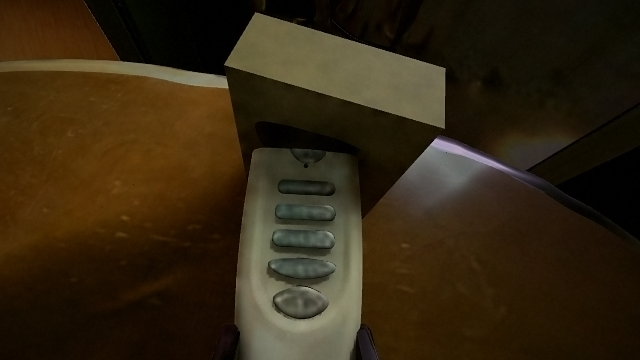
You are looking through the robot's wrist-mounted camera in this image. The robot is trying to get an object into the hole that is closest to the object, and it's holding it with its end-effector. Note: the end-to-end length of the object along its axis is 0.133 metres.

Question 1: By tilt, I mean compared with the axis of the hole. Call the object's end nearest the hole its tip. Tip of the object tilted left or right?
Left

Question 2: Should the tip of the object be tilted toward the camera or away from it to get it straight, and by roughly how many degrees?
Away from the camera, 9°

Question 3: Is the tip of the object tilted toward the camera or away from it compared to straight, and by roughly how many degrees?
Toward the camera, 9°

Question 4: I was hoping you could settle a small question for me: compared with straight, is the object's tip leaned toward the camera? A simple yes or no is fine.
Yes
